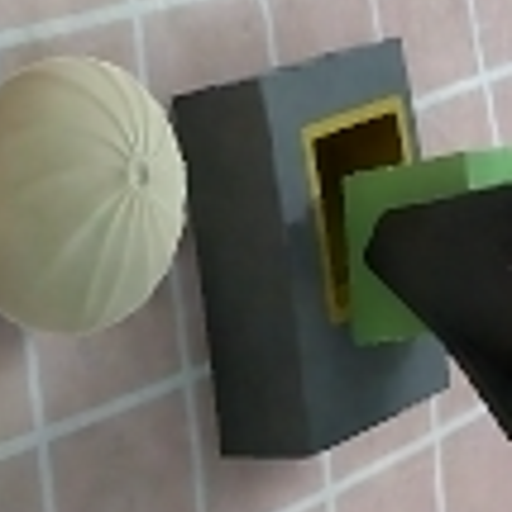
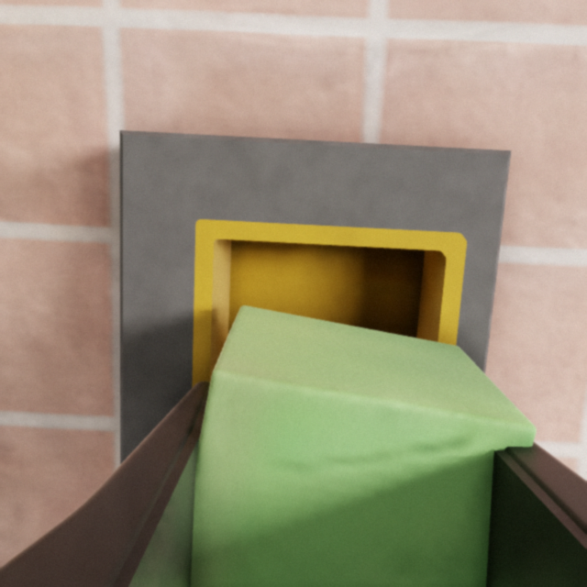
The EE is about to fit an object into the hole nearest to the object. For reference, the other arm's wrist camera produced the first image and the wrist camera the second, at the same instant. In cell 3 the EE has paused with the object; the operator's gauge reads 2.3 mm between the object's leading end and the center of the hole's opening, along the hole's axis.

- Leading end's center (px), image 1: [386, 255]
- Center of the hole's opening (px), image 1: [368, 207]
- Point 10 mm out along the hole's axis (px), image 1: [402, 202]
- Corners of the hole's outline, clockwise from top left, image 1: [311, 138], [396, 109], [421, 272], [336, 309]
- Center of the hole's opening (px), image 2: [322, 358]
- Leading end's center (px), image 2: [327, 429]
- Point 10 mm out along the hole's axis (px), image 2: [322, 379]
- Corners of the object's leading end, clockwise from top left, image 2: [240, 302], [460, 345], [407, 545], [201, 509]
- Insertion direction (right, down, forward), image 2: [0.04, -0.20, 0.98]
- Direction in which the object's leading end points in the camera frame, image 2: [-0.01, -0.20, 0.98]
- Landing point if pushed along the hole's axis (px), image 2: [327, 423]
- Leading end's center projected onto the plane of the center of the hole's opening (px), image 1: [379, 256]
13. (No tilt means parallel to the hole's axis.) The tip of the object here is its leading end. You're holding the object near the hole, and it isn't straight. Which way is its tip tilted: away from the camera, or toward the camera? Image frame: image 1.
toward
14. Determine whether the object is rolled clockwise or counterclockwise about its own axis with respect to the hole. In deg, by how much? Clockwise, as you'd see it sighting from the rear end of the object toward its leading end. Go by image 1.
Clockwise, 8°
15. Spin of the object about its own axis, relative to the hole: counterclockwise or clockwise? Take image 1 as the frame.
Clockwise
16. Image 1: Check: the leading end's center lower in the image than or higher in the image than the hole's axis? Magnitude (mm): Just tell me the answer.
Lower, 10.5 mm
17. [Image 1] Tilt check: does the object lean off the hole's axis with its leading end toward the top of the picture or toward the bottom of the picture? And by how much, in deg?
Down, 1°
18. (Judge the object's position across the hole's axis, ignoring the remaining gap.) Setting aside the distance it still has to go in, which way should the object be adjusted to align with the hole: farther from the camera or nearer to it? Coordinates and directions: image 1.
Nearer
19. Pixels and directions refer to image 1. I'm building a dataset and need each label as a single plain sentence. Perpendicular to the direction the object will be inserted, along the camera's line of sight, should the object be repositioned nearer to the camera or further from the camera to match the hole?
It should be repositioned nearer to the camera.
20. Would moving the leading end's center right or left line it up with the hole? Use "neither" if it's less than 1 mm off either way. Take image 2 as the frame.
neither
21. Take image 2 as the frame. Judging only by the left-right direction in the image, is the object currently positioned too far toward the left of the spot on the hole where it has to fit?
No
